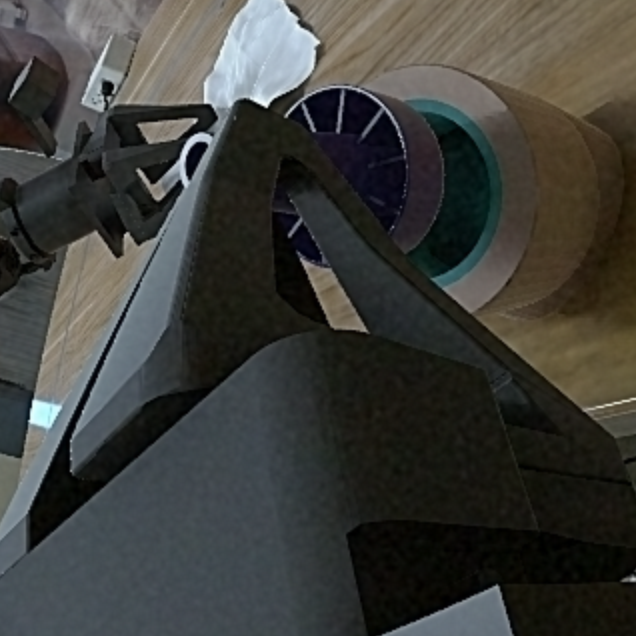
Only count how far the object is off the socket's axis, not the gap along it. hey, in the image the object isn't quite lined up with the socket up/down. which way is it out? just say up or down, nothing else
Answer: up
